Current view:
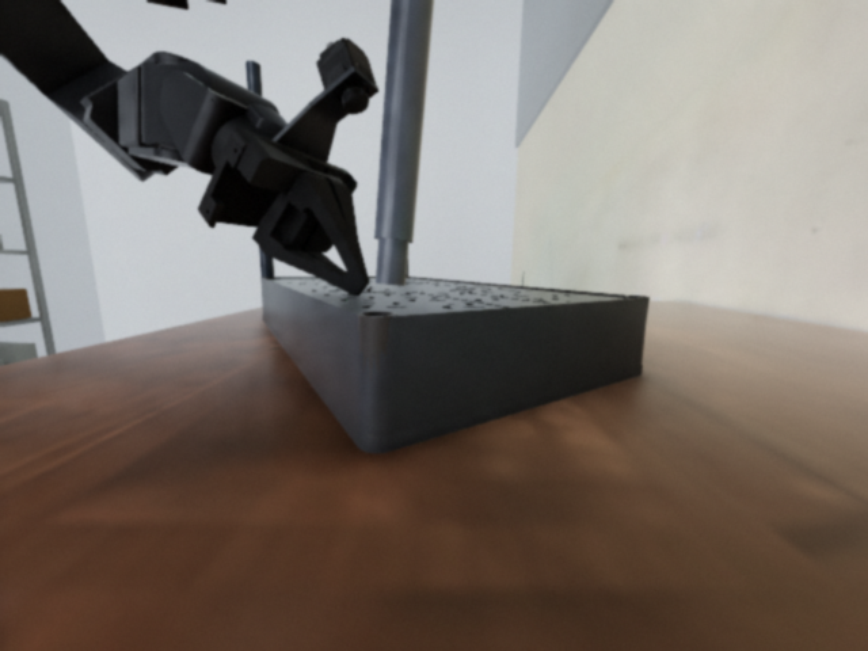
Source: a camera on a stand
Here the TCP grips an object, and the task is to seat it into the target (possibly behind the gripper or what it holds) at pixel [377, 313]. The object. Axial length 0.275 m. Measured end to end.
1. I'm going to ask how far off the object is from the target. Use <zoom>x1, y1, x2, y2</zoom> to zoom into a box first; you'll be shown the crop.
<zoom>300, 170, 460, 330</zoom>
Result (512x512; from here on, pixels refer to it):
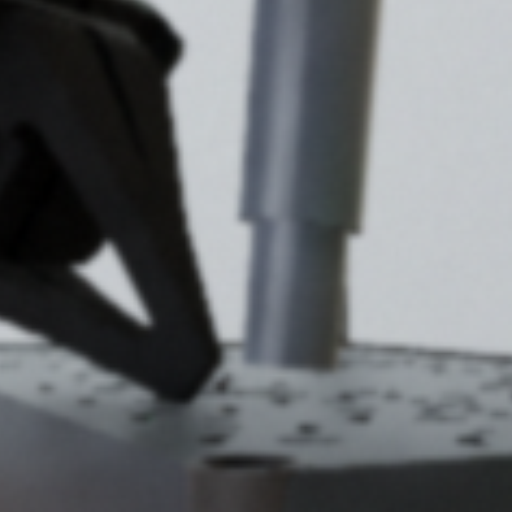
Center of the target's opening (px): (250, 461)
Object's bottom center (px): (289, 366)
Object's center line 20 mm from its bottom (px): (302, 211)
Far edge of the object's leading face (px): (288, 364)
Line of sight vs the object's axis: 87°
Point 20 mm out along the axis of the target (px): (248, 307)
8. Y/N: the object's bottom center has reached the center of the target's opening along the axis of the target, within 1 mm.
No
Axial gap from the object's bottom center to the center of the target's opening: 12.4 mm
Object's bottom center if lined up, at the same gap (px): (249, 366)
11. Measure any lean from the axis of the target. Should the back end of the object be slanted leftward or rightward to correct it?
It should be slanted leftward.
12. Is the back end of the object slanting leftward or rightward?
It slants rightward.
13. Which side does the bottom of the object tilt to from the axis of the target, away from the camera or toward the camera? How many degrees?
1° toward
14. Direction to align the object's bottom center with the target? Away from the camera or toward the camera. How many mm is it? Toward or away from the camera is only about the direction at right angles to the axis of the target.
Unclear from this view: probably between 9.0 mm toward and 8.0 mm away. I'd look again from closer, or from another side.
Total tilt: 5°
